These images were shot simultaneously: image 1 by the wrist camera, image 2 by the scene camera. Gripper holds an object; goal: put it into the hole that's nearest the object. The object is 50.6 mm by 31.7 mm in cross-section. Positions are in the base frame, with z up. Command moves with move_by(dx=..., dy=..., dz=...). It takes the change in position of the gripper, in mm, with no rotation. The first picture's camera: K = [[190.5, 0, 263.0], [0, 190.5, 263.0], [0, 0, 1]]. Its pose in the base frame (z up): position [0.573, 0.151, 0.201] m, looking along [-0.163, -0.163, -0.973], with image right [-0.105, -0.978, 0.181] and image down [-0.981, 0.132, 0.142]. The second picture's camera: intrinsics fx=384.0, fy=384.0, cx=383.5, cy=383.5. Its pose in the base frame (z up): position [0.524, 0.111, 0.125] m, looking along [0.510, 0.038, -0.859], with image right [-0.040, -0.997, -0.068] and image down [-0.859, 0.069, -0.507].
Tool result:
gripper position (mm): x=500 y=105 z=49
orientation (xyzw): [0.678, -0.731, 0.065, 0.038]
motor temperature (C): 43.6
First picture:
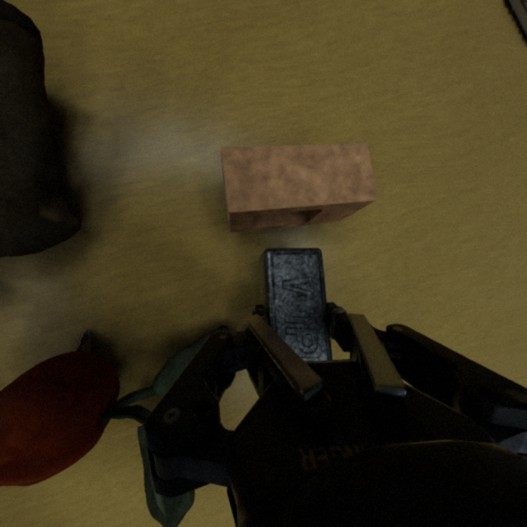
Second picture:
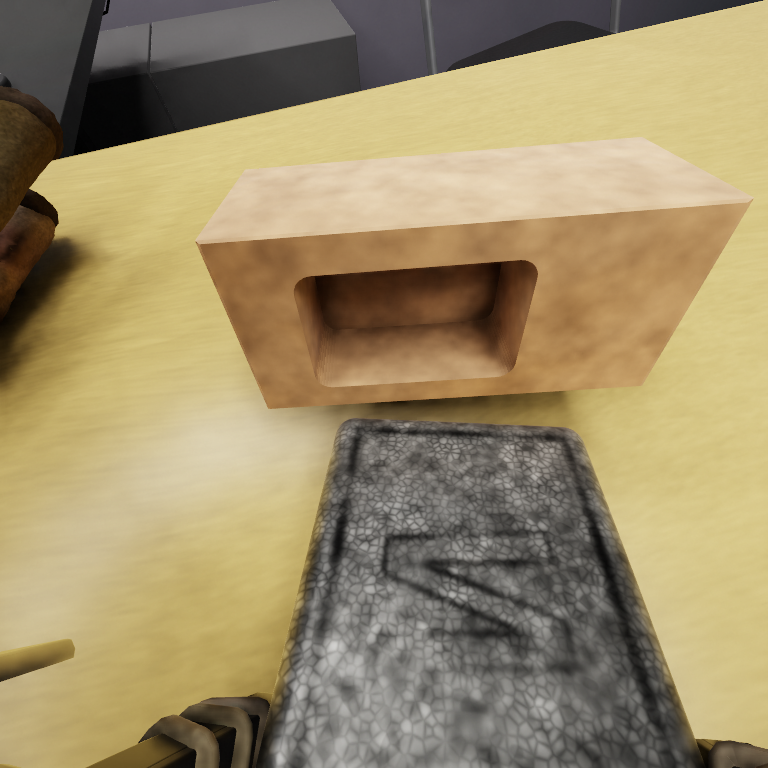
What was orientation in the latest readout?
[0.678, -0.731, 0.065, 0.038]
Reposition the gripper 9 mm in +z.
move_by(dx=0, dy=0, dz=9)
